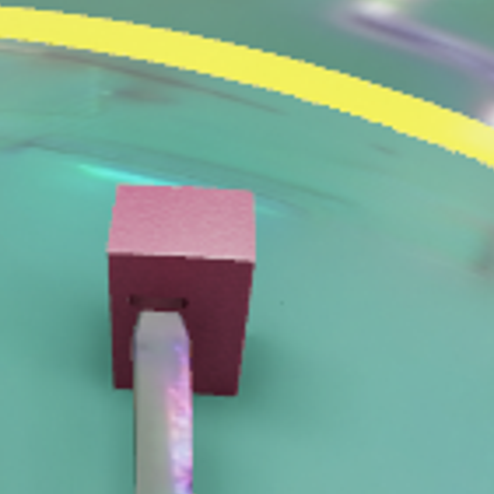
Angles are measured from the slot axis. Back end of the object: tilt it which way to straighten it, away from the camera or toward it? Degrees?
Toward the camera, 4°

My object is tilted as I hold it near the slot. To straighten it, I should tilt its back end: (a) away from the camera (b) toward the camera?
b

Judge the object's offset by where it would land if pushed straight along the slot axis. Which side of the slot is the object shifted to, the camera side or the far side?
The camera side, 2.2 mm.

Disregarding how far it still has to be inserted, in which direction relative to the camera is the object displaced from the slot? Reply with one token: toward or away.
toward

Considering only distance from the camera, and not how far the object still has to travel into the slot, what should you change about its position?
Move it farther from the camera

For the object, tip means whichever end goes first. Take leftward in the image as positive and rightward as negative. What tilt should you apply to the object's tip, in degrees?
-5°

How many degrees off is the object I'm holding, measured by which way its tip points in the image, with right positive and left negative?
-5°

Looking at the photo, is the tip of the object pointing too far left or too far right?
It's pointing too far left.
